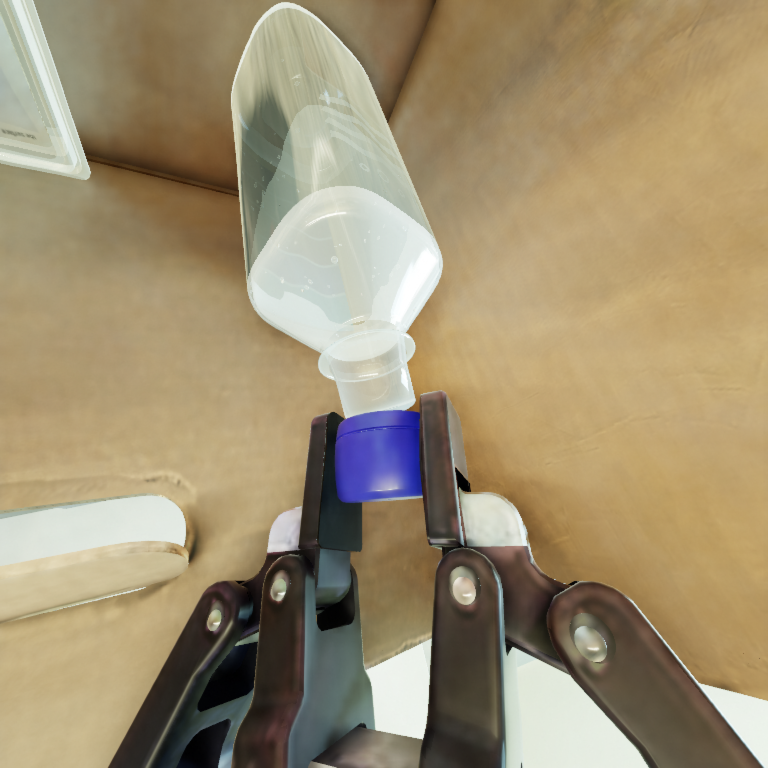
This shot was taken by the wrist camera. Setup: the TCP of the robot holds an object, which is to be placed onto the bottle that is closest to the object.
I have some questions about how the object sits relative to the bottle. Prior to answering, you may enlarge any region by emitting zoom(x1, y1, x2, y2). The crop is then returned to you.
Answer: zoom(290, 300, 490, 500)
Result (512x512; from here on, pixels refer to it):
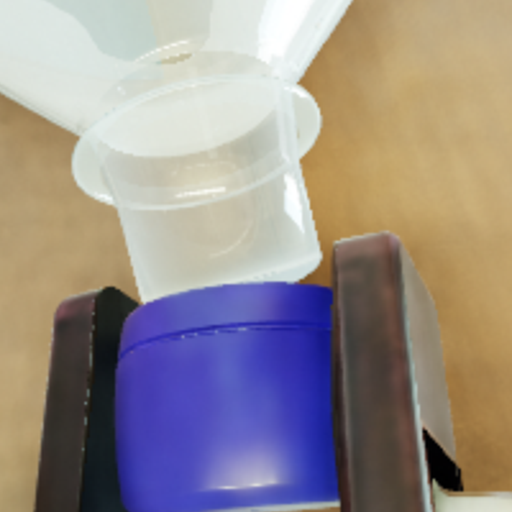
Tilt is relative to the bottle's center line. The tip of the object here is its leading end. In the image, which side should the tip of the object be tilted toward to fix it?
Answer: Left
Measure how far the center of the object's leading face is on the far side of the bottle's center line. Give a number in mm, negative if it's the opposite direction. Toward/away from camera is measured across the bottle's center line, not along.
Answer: -1.7
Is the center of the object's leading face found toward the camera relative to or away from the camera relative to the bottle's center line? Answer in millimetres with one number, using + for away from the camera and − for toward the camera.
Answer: -1.7
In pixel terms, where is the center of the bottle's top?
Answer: (232, 279)
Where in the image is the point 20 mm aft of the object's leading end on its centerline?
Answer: (255, 493)
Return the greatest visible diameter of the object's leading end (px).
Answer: 242 px
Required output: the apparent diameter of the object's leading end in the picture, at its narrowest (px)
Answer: 62 px
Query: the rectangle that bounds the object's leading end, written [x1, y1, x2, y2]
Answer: [122, 279, 363, 344]
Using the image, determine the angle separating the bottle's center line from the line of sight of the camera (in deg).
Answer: 72°
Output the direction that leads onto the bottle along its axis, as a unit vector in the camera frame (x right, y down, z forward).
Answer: [-0.24, -0.90, 0.38]
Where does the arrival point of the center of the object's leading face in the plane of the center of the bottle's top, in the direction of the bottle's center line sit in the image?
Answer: (232, 275)
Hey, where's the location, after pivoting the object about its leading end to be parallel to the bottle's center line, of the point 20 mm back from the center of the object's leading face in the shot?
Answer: (286, 488)
